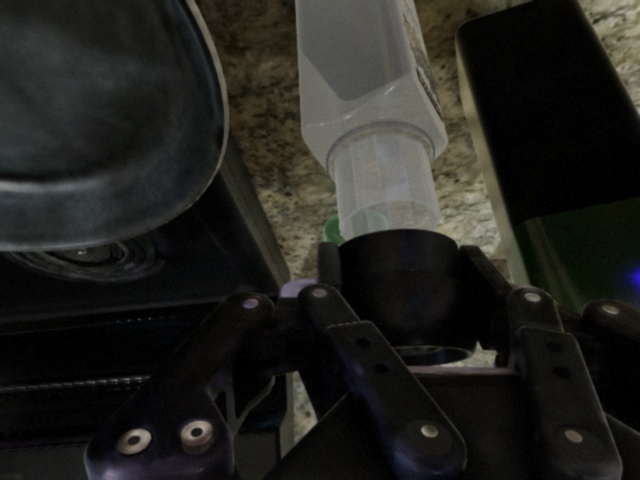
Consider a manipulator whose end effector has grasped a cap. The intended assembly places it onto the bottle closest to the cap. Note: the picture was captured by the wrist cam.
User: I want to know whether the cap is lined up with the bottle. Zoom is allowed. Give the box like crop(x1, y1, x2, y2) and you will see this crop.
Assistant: crop(280, 130, 530, 380)
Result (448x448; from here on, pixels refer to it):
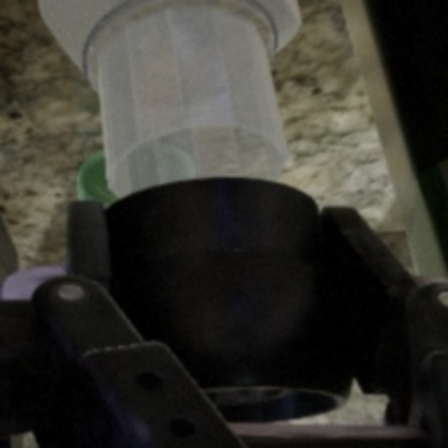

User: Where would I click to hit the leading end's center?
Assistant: (205, 223)

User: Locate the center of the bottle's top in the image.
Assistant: (195, 172)

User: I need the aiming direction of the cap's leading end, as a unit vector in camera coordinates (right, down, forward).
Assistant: [-0.01, -0.91, 0.40]

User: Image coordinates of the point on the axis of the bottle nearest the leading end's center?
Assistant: (204, 232)

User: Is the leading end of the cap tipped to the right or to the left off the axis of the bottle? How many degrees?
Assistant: 3 deg right

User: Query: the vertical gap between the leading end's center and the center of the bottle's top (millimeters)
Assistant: 15.3

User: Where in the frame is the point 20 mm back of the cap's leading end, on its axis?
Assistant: (212, 314)

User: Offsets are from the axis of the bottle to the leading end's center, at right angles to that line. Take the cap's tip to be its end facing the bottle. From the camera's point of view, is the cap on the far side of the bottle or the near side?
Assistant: The near side

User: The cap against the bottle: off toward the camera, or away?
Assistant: toward the camera

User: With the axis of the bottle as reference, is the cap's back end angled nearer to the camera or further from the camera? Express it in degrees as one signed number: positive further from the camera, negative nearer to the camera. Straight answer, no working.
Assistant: 4

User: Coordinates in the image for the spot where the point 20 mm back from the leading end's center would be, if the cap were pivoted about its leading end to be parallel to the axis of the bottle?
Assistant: (218, 311)
